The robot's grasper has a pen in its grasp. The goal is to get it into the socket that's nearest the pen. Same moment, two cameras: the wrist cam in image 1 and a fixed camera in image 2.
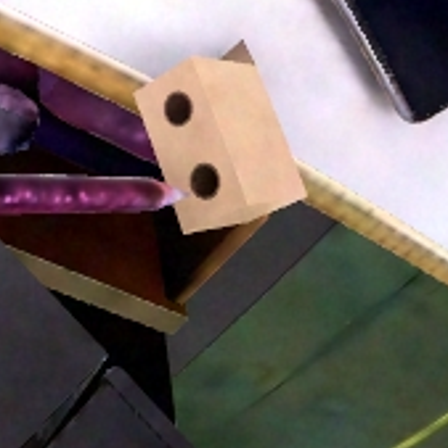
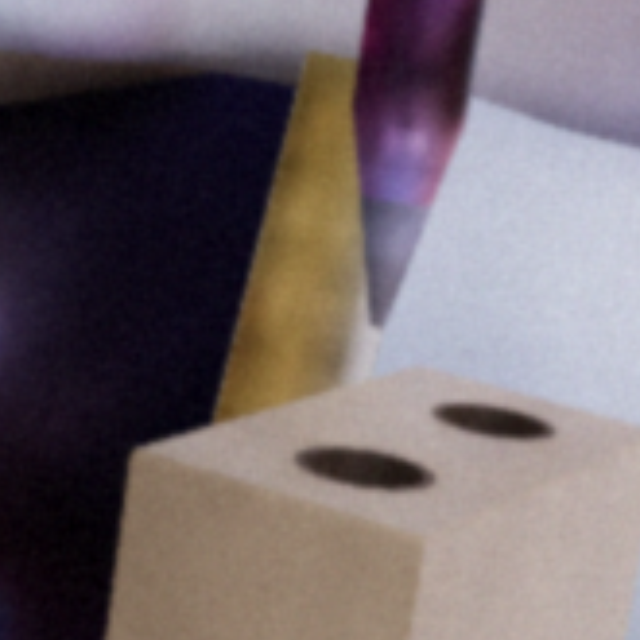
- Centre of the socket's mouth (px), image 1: (204, 181)
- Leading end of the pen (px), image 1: (188, 194)
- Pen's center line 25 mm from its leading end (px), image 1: (122, 194)
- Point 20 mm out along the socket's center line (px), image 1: (162, 185)
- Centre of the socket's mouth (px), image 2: (365, 468)
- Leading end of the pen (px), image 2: (376, 327)
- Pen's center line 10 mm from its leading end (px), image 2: (398, 185)
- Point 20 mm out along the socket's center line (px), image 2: (407, 200)
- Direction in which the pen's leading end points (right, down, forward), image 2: [-0.15, 0.98, 0.13]
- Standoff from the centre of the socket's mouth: 11.3 mm
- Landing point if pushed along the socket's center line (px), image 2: (352, 480)
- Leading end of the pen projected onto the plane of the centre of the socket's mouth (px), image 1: (211, 192)
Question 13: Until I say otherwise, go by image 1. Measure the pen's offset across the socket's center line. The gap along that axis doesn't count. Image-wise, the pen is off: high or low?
Low
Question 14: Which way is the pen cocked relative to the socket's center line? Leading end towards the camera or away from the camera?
Towards
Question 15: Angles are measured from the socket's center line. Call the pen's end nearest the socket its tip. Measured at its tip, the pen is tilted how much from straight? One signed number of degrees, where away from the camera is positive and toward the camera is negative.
-4.3°
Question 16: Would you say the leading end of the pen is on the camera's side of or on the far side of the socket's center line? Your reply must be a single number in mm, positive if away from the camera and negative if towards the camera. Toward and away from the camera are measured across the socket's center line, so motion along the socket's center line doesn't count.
-1.9
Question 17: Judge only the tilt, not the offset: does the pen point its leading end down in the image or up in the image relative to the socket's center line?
Down
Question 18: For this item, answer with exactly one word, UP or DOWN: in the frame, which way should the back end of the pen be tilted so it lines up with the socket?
DOWN
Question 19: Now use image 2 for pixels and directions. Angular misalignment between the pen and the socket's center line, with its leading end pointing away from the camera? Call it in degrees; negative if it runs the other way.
-6.0
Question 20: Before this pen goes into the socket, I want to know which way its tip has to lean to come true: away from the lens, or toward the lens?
Away from the lens
